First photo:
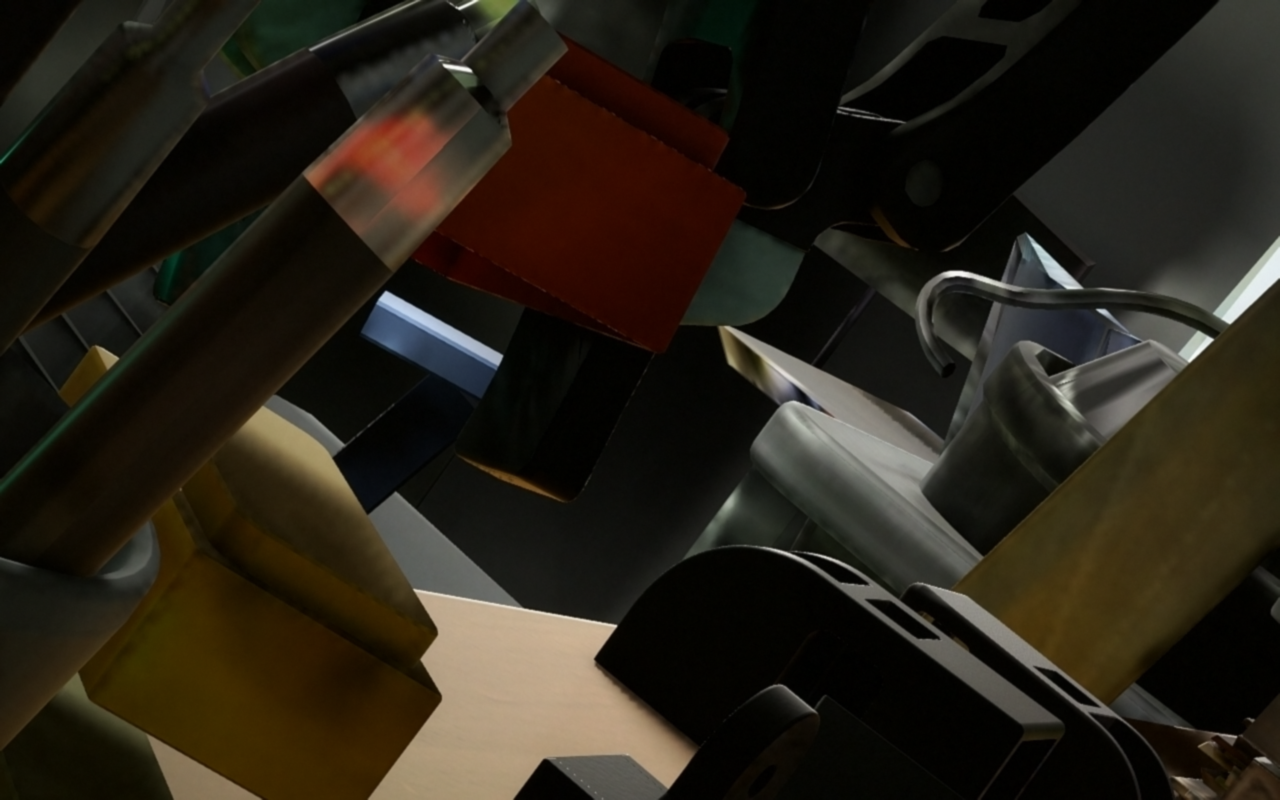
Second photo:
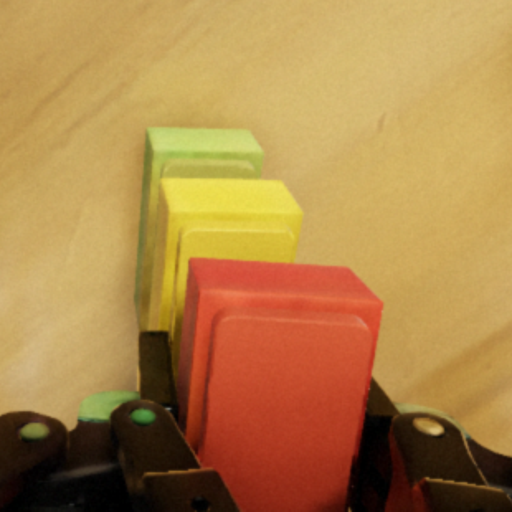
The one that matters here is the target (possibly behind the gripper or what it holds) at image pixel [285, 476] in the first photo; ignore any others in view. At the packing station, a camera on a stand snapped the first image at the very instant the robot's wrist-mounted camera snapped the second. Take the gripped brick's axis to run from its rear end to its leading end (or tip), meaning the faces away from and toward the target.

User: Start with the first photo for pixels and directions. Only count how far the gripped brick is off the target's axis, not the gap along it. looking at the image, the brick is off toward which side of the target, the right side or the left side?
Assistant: the left side

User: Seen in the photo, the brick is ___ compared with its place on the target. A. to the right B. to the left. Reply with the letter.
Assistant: B

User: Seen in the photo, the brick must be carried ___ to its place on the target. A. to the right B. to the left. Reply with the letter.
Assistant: A

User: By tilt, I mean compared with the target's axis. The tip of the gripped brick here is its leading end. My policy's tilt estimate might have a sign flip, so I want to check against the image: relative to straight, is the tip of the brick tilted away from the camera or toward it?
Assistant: The tip is tilted toward the camera.

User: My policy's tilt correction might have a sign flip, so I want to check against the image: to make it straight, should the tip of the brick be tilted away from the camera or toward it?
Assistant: The tip should be tilted away from the camera.

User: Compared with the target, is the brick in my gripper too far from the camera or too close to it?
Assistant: It's too far from the camera.

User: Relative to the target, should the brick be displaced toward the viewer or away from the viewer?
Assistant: Toward the viewer

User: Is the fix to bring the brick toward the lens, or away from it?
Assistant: Toward the lens, 3 mm.

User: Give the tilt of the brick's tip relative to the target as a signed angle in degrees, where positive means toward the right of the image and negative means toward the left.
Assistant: +9°

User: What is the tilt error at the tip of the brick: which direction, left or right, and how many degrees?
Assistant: Right, 9°
